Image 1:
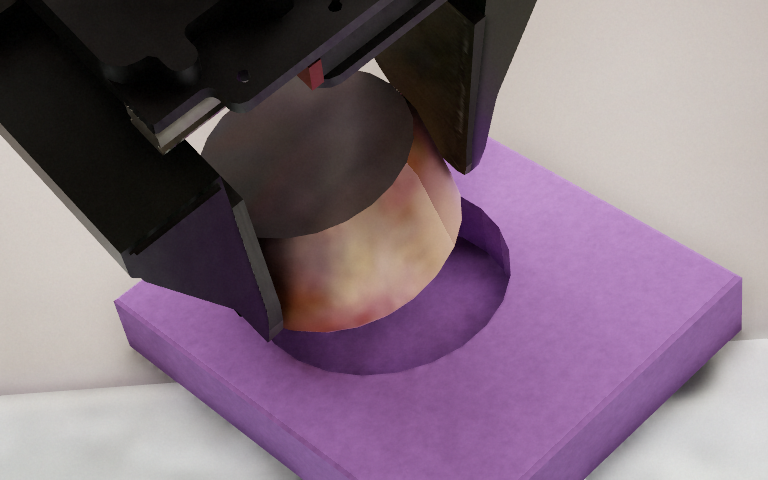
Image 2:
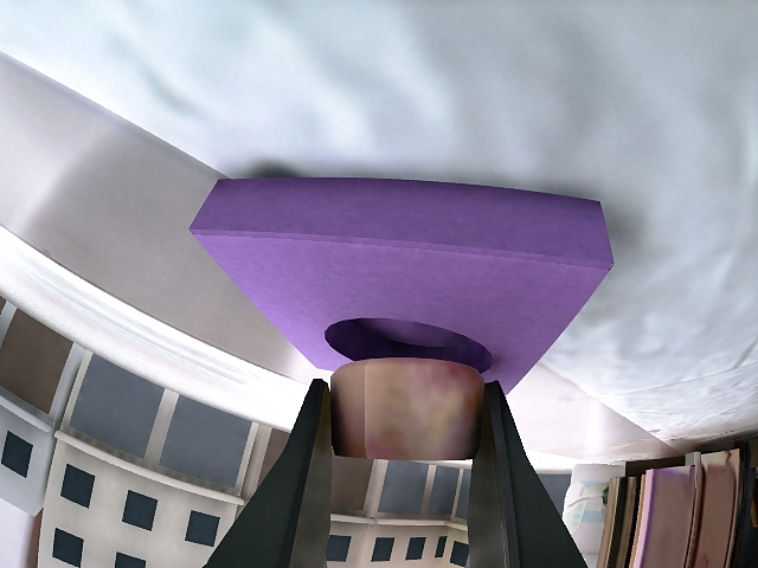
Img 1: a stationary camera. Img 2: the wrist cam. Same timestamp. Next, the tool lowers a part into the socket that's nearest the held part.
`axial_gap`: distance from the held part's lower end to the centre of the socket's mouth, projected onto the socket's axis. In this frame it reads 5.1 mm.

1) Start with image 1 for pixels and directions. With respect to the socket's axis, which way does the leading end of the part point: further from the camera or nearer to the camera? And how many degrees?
3° further
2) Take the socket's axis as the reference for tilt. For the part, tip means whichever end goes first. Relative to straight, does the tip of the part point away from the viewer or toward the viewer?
away
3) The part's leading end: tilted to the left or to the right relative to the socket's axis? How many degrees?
8° right
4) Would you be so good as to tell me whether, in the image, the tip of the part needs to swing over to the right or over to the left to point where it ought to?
It needs to swing 8° over to the left.
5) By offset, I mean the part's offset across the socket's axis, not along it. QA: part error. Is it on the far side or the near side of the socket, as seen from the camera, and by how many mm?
Far side, 8.5 mm
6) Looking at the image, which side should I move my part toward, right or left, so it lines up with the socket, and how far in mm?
Right, 6.4 mm
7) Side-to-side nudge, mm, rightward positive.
6.4 mm
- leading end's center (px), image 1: (343, 238)
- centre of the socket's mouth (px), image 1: (380, 274)
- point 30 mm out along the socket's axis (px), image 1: (360, 177)
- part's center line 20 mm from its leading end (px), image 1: (317, 180)
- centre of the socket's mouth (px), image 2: (407, 355)
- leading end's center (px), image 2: (407, 377)
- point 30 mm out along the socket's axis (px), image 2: (390, 441)
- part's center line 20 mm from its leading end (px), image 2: (405, 431)
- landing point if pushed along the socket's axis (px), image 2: (409, 364)
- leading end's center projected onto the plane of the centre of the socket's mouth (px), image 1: (346, 253)
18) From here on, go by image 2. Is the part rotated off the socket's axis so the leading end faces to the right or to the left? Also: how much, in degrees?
8° left
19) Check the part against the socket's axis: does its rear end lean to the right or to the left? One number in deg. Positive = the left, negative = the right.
-8
